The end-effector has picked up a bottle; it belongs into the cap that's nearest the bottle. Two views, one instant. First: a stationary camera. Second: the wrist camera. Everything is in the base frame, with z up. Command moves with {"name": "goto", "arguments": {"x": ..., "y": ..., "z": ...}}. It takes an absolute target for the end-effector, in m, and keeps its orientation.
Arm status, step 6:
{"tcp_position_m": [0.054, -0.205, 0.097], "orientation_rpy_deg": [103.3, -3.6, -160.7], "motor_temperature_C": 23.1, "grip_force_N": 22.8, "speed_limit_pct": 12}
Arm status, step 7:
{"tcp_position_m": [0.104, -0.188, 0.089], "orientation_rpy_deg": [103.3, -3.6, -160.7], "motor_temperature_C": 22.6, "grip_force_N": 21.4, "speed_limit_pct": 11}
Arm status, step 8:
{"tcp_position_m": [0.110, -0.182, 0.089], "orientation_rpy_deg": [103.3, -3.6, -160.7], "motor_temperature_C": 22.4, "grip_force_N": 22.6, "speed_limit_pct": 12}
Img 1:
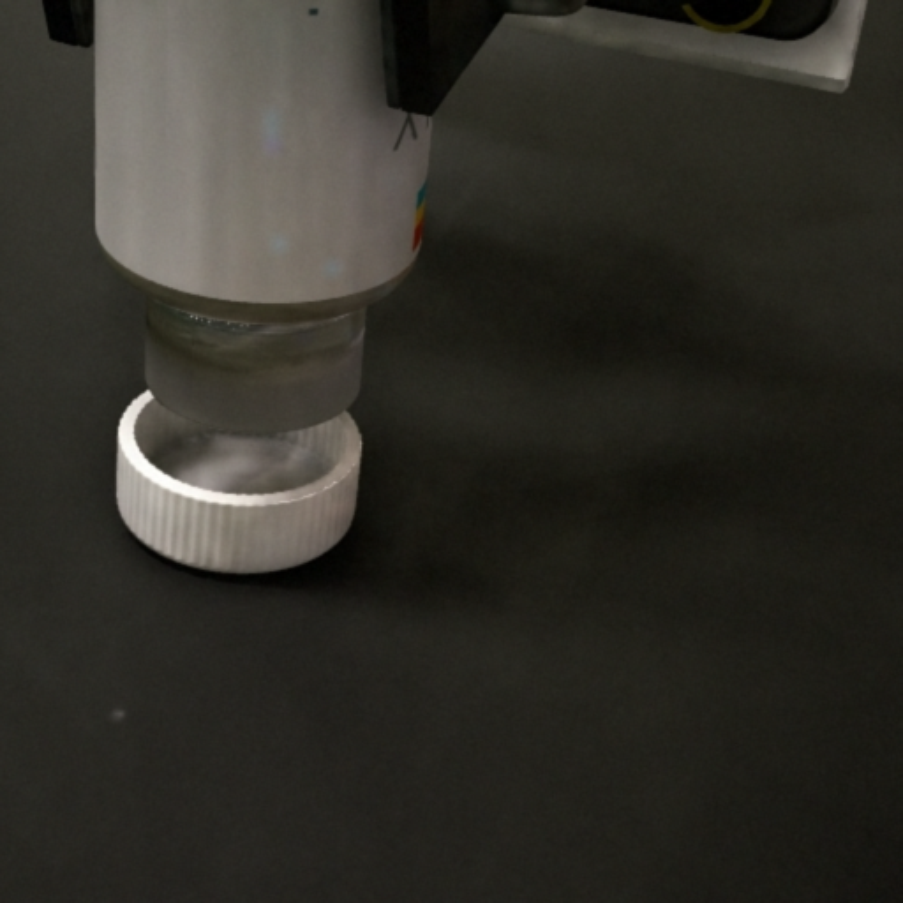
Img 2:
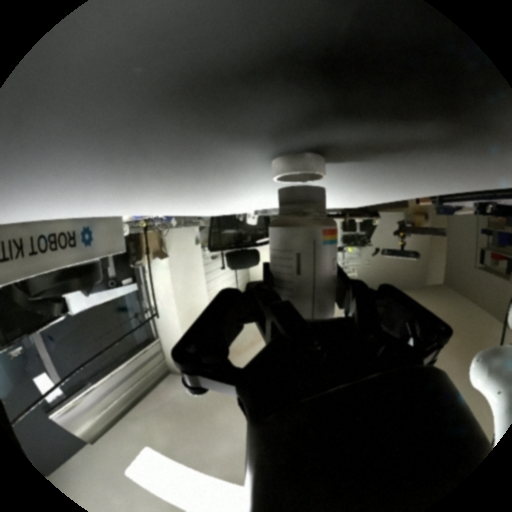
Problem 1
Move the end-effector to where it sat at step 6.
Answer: {"name": "goto", "arguments": {"x": 0.054, "y": -0.205, "z": 0.097}}
